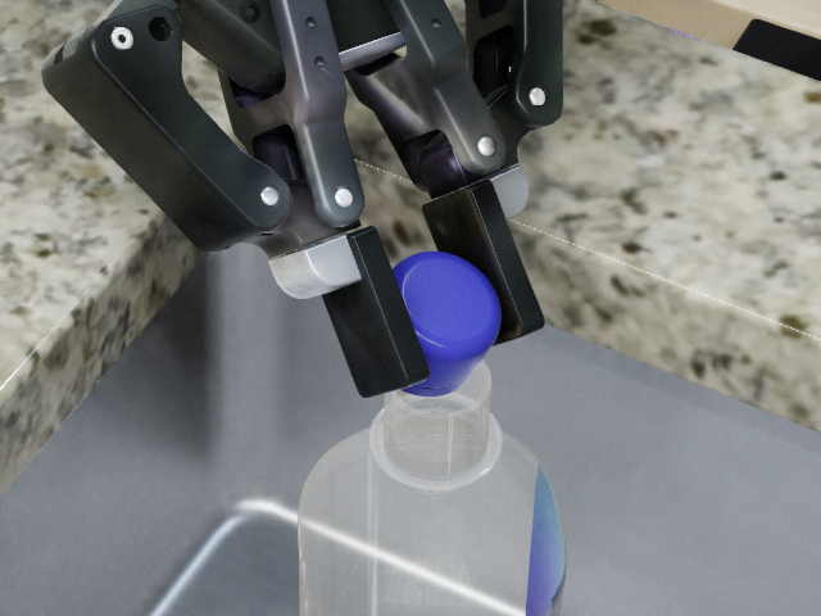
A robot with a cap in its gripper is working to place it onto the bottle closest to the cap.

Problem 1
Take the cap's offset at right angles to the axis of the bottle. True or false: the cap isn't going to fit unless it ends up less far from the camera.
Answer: True
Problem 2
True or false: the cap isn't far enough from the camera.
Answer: False
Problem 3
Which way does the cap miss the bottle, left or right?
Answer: left
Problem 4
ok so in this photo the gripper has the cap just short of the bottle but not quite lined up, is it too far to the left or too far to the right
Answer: too far to the left
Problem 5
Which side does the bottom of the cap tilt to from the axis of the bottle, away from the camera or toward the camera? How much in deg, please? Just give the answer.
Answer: 12.0° away
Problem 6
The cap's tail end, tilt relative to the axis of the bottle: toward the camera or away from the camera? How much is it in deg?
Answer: 12.0° toward
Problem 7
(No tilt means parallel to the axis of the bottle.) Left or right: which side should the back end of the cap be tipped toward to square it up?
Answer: Left
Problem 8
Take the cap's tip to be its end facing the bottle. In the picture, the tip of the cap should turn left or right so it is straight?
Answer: right
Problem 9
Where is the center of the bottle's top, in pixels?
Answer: [438, 379]
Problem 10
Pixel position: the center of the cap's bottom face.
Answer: [417, 341]
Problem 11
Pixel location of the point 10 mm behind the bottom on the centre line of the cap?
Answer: [432, 320]
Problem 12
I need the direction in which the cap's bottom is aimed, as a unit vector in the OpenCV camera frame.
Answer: [-0.35, 0.50, 0.80]
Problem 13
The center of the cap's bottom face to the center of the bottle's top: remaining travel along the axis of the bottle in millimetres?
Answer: 7.8 mm
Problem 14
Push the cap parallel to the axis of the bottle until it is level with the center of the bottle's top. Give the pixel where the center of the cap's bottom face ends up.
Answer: [416, 364]
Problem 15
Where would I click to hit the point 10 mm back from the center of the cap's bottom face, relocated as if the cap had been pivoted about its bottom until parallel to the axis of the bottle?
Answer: [418, 311]
